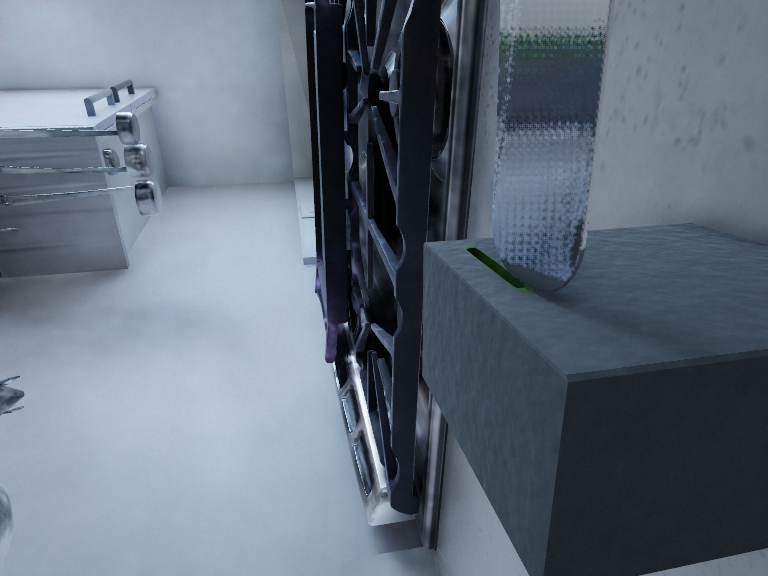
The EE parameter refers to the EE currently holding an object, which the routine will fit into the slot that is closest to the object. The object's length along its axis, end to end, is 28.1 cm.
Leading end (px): [528, 285]
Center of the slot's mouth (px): [493, 265]
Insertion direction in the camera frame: [0.02, 0.94, 0.35]
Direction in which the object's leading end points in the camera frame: [0.04, 0.93, 0.36]
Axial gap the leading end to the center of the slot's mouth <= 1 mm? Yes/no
Yes
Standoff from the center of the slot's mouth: 0.6 mm
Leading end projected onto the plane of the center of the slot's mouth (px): [527, 287]
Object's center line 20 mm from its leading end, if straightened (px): [536, 185]
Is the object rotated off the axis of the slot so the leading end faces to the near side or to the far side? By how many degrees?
1 degree to the far side
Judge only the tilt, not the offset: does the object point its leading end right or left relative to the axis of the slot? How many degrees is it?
1 degree right
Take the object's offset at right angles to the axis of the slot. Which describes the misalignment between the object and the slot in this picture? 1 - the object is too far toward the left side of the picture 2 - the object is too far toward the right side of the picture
2
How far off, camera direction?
13.5 mm too close to the camera.
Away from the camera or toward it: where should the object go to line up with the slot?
Away from it
